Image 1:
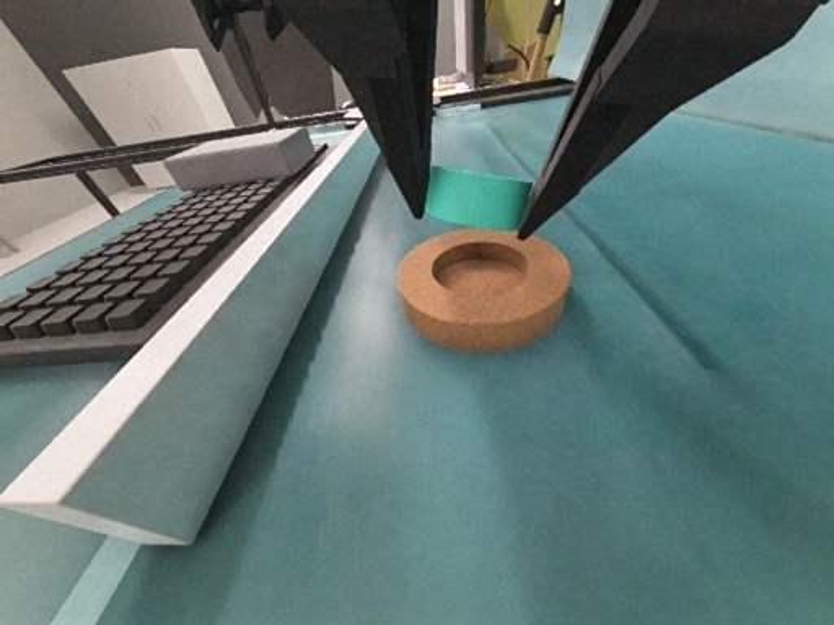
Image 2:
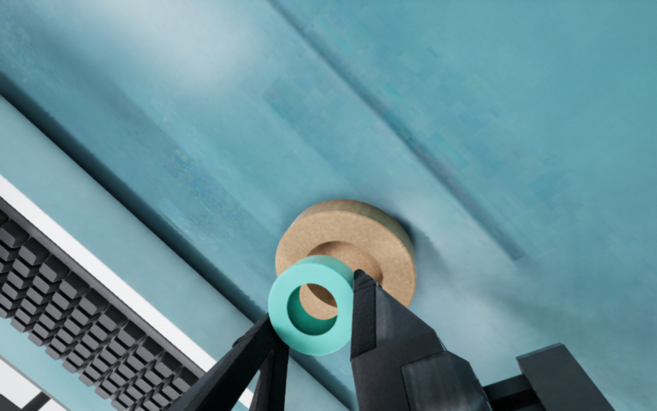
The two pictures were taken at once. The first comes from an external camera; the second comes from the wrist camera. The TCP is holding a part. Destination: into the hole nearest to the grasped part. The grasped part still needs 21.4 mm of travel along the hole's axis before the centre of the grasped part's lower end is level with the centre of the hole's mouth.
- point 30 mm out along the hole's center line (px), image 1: (479, 204)
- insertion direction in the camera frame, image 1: [0.13, 0.74, 0.66]
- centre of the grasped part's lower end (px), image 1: (471, 219)
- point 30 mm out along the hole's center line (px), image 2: (329, 313)
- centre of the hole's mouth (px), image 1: (478, 265)
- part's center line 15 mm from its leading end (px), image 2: (314, 306)
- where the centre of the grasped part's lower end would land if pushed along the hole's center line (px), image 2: (331, 272)
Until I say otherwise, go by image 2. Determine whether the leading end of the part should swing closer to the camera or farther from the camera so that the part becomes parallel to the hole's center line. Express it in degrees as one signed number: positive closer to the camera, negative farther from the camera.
20.8
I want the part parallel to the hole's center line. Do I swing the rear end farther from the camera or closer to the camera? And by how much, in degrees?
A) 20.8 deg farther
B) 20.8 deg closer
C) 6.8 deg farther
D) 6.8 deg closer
A
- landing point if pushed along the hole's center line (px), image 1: (471, 259)
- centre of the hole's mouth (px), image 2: (341, 276)
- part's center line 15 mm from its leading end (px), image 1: (479, 183)
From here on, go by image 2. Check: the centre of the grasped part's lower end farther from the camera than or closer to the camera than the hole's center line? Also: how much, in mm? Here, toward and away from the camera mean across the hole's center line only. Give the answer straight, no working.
closer, 0.3 mm
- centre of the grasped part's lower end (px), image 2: (321, 296)
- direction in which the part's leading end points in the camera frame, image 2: [0.22, -0.04, 0.98]
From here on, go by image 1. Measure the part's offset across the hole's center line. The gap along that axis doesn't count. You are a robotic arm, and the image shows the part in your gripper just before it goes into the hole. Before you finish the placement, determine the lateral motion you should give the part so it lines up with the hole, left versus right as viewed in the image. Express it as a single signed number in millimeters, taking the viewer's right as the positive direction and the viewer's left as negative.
+3.4 mm
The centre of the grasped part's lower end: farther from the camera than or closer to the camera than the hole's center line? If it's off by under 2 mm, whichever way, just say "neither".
farther
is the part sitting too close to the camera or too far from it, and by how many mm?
too far from the camera, 5.5 mm
